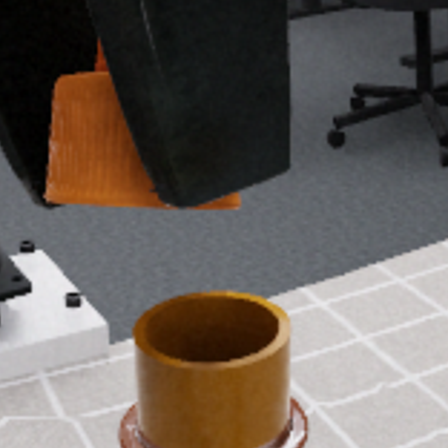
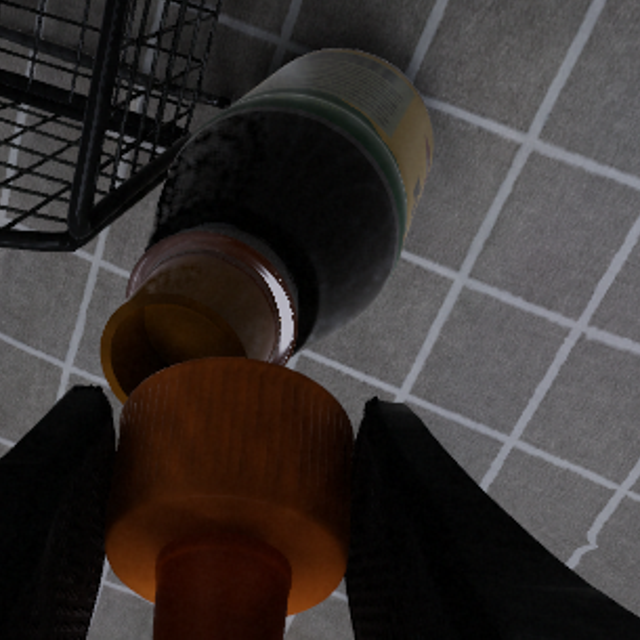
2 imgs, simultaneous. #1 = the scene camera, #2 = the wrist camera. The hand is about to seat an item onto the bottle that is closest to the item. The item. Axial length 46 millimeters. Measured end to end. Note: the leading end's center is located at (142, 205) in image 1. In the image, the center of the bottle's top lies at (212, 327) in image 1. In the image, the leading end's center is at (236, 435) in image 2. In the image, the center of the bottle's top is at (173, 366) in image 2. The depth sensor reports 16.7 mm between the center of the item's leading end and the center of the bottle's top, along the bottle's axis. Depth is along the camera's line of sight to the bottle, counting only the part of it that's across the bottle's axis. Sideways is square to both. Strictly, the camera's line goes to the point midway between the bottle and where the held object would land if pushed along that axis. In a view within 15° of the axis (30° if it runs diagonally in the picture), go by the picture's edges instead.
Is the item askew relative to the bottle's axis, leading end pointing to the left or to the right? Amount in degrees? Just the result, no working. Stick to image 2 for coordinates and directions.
Left, 18°

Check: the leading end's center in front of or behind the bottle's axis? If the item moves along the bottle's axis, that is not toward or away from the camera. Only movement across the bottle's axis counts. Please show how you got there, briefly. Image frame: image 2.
Image 2: leading end at (236, 435), bottle at (173, 366)
Image 1: leading end at (142, 205), bottle at (212, 327)
Let g be the gap along the axis, d the offset away from image 2's camera, and s the offset to the right in image 2
s ≈ 13.2 mm
In image 2 it looks 2.5 mm out along the axis: 0.57 g + 0.82 d - 0.07 s = 2.5
In image 1 it looks 19.9 mm out along the axis: 0.88 g + 0.11 d + 0.46 s = 19.9
Solving: g = 16.6 mm, d = -7.4 mm
Final answer: In front

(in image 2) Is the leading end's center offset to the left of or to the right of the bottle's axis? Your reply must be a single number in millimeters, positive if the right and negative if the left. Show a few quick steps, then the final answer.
Leading end at (236, 435), bottle at (173, 366)
Gap along the axis ≈ 16.7 mm
Pushed straight on, it lands at (266, 376)
Its miss has a component of 85.0 px to the right
Scale that way ≈ 6.45 px/mm
Offset = 85.0 / 6.45 = 13.2 mm
Final answer: 13.2

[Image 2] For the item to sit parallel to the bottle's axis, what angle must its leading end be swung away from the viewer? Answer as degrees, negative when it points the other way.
11
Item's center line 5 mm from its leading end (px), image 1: (143, 173)
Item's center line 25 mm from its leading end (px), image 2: (219, 606)
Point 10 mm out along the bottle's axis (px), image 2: (149, 397)
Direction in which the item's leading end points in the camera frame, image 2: [0.07, -0.68, 0.73]
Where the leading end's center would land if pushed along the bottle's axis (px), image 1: (148, 298)
